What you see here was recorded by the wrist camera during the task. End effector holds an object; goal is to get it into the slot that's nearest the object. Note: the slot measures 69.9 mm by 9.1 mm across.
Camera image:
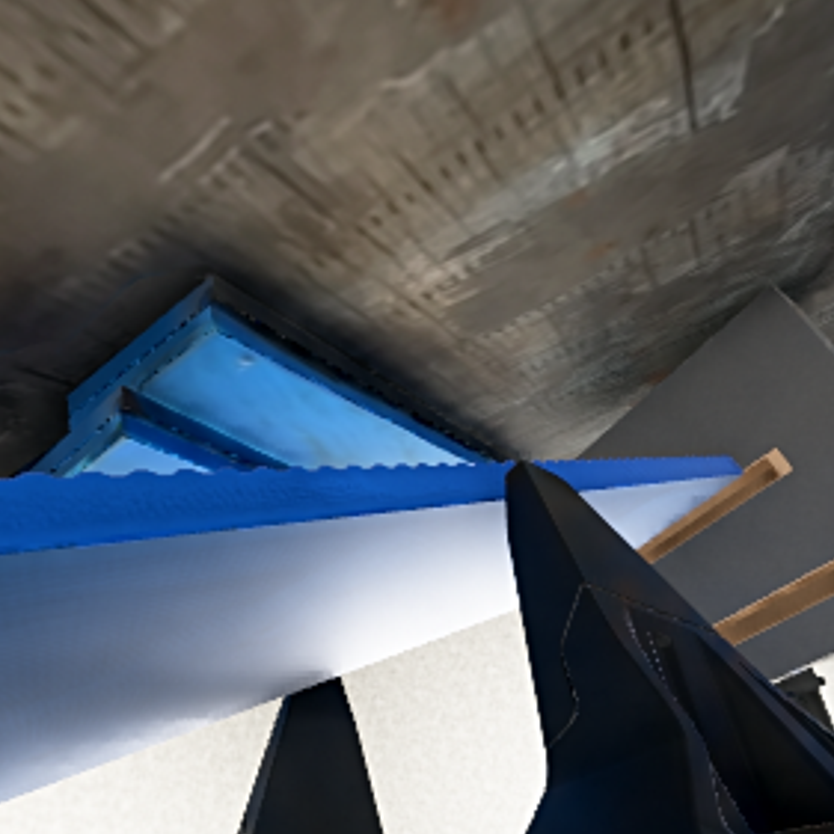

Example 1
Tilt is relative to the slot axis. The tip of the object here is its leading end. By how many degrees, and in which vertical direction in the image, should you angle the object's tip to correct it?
8° down
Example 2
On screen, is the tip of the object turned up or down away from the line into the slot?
up
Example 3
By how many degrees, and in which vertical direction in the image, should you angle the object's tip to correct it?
8° down
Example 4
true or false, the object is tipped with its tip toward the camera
false
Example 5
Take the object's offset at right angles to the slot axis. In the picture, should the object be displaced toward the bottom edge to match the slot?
No
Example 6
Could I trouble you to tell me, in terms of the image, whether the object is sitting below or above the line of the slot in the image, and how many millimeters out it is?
Below, 1.9 mm
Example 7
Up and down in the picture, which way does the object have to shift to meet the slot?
Up
